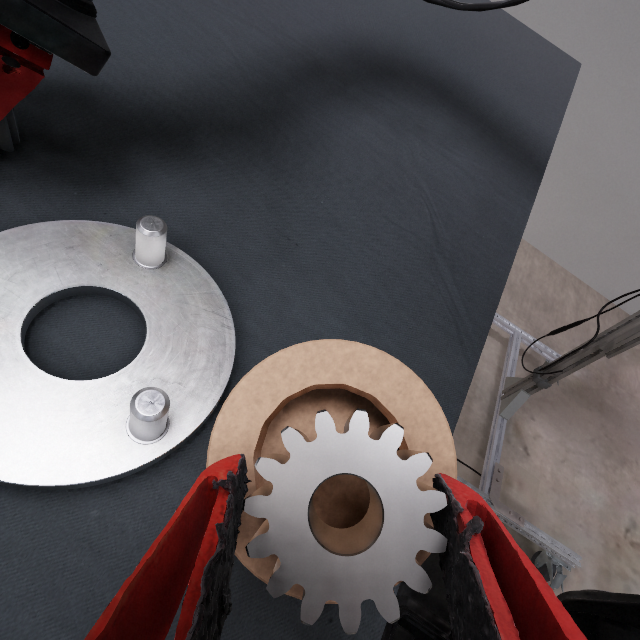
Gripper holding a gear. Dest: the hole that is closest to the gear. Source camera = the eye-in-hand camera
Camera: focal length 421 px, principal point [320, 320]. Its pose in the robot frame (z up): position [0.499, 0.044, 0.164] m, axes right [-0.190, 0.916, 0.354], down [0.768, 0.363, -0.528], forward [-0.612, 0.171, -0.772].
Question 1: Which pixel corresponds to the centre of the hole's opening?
[331, 461]
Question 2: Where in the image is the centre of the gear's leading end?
[341, 496]
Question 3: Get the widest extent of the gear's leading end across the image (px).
174
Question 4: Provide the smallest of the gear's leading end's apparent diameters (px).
160
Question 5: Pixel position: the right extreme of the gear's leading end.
[422, 497]
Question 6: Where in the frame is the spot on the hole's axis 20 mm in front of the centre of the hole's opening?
[333, 468]
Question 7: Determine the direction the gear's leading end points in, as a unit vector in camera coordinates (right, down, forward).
[0.01, 0.27, 0.96]
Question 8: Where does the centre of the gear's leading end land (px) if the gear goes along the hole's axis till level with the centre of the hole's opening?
[340, 493]
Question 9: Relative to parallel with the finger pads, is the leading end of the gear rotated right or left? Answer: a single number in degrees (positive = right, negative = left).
0
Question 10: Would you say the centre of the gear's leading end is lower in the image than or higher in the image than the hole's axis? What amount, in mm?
8.2 mm lower
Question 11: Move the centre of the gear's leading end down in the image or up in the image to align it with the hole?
Up
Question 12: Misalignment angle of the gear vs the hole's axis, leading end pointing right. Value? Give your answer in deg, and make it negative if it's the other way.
0
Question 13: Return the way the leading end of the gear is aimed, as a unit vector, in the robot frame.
[-0.38, 0.27, -0.88]
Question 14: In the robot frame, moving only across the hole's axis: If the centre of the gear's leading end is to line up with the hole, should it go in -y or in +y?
-y
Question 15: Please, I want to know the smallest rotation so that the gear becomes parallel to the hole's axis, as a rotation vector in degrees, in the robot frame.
[-1, 1, 1]
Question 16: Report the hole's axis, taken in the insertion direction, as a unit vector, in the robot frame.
[-0.40, 0.26, -0.88]
